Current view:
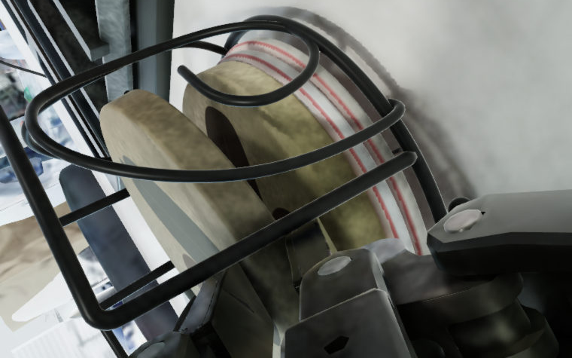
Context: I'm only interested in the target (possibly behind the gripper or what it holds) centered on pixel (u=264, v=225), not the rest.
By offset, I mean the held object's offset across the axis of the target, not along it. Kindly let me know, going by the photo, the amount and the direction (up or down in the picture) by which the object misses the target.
Up, 2 mm
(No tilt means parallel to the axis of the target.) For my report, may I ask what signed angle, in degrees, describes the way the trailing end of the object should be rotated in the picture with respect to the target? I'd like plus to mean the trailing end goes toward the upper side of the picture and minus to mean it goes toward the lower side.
+5°
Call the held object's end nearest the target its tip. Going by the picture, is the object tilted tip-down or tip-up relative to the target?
tip-up
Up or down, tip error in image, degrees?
Up 5°
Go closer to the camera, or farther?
Farther.
